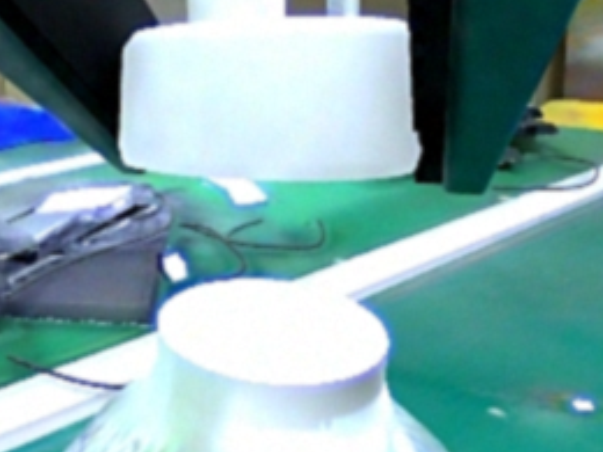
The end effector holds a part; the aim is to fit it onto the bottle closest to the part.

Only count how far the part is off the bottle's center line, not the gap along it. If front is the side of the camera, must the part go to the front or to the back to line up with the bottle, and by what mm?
To the back, 2 mm.
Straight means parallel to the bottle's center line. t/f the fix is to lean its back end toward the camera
true
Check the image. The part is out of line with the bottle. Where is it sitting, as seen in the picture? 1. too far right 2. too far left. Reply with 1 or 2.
2
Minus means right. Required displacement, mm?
-1 mm
